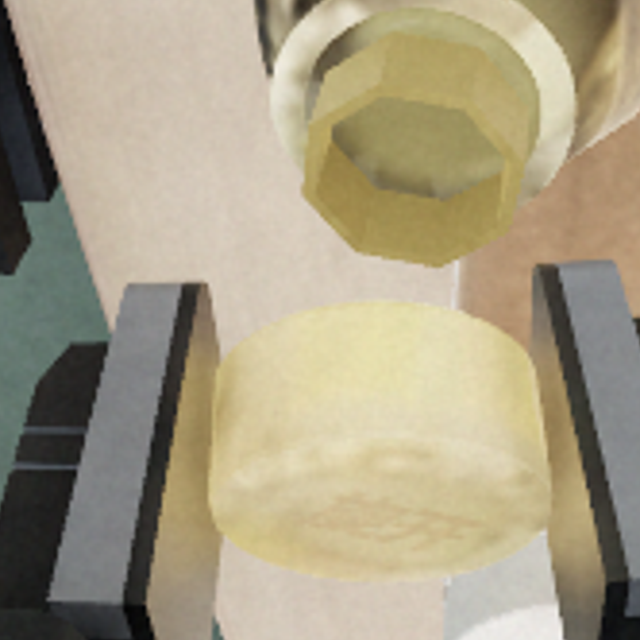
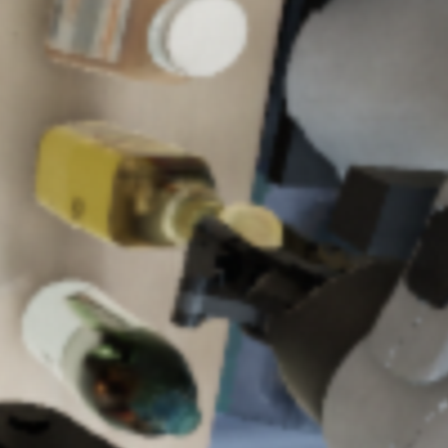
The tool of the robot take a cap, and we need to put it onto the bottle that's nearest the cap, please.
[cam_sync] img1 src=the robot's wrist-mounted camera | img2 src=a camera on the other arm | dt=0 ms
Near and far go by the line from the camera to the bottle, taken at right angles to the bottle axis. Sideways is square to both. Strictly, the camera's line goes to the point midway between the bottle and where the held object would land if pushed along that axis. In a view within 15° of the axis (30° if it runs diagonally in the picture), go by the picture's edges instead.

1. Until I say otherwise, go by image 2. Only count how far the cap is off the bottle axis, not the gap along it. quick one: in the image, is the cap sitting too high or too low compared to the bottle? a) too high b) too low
a
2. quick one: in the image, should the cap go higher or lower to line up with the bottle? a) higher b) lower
b
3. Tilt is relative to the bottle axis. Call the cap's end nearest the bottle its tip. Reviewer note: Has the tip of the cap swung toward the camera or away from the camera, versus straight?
The tip has swung 12° away from the camera.
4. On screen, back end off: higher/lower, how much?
Higher, 8°
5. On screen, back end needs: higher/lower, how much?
Lower, 8°
